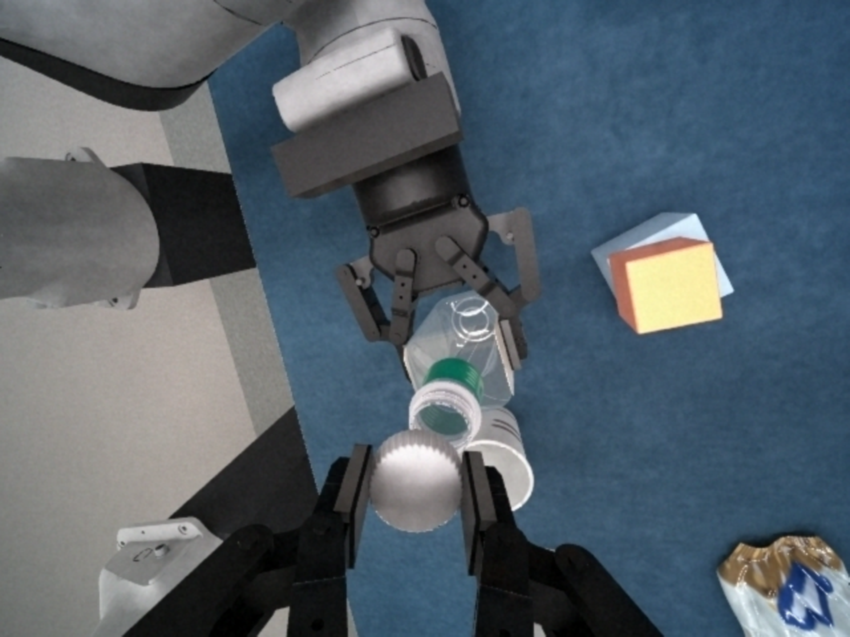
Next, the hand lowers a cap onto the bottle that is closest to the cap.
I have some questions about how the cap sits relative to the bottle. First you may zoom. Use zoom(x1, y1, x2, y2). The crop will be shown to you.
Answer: zoom(330, 320, 520, 510)
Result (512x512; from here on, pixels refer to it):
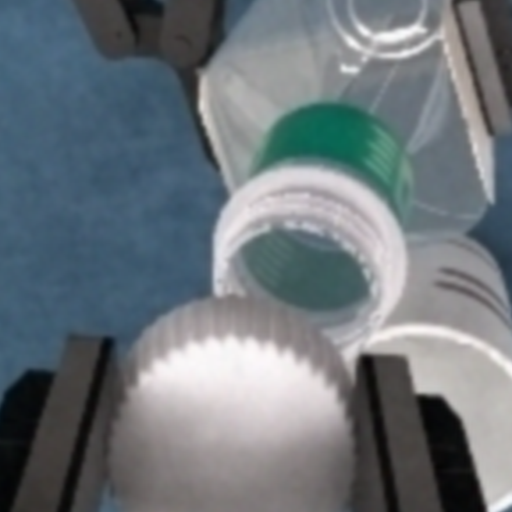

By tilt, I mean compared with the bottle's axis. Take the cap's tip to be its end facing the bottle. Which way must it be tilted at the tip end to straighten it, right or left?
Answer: right

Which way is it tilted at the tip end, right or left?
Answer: left

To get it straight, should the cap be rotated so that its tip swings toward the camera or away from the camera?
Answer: Toward the camera

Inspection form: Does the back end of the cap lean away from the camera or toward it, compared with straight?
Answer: The back end leans 10° toward the camera.

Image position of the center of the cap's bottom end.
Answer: (233, 406)

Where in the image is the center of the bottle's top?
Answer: (296, 298)

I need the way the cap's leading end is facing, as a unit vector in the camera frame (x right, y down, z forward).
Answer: [-0.01, -0.16, 0.99]

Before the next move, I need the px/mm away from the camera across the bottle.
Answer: 4.9

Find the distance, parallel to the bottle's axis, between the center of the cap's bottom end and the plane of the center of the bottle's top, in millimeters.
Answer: 31.6 mm

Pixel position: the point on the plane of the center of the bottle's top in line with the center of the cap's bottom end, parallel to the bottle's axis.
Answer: (274, 295)

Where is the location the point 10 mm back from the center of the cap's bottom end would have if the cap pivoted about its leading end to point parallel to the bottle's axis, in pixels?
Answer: (217, 451)

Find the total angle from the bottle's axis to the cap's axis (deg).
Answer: 14°
